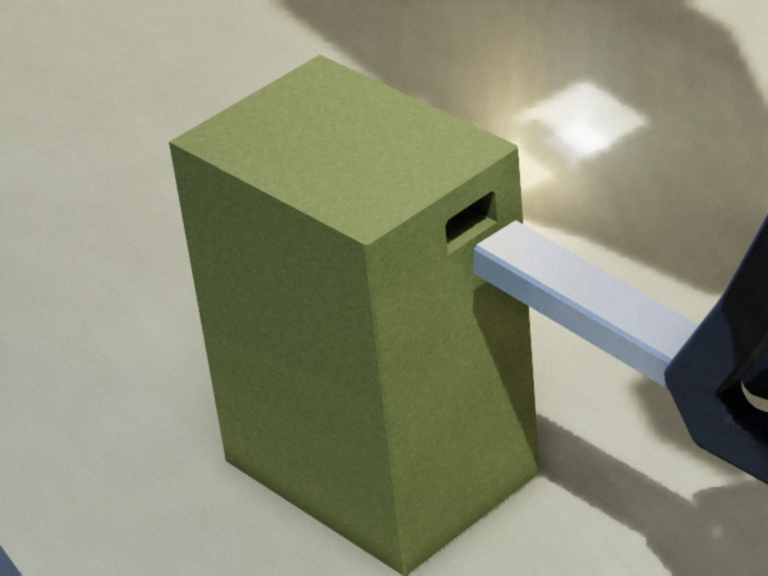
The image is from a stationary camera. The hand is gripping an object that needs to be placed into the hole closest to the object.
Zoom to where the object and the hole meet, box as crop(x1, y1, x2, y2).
crop(410, 90, 680, 360)
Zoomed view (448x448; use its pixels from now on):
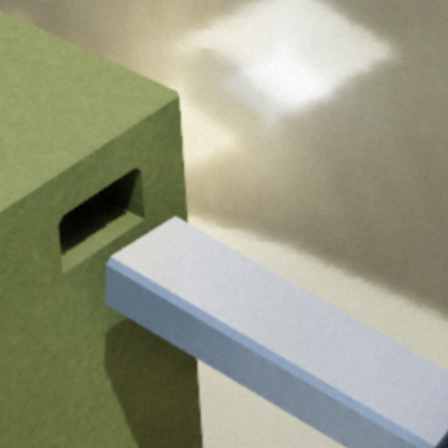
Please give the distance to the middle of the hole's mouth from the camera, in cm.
40.2 cm
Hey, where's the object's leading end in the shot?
[142, 258]
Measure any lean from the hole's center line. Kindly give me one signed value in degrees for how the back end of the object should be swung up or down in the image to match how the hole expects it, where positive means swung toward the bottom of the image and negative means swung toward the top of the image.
-3°
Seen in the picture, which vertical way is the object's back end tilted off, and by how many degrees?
Down, 3°
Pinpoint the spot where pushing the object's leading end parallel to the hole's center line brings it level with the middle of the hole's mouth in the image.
[104, 239]
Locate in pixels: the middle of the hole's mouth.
[101, 219]
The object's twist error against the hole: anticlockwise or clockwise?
The twist error is clockwise.
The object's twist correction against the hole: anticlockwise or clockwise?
The twist correction is anticlockwise.
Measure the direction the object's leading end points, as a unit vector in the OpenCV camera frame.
[-0.71, -0.44, 0.55]
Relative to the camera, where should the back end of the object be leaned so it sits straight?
Toward the camera
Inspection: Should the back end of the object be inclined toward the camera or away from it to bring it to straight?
The back end should be inclined 4° toward the camera.
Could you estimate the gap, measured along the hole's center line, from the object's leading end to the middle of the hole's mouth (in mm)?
5.6
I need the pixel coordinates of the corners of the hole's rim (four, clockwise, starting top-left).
[57, 218], [140, 164], [144, 219], [62, 274]
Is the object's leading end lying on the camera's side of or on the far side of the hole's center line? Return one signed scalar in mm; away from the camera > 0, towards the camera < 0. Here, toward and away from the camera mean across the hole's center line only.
2.2
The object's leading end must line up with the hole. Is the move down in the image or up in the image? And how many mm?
1.8 mm up
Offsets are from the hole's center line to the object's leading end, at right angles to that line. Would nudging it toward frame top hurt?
No
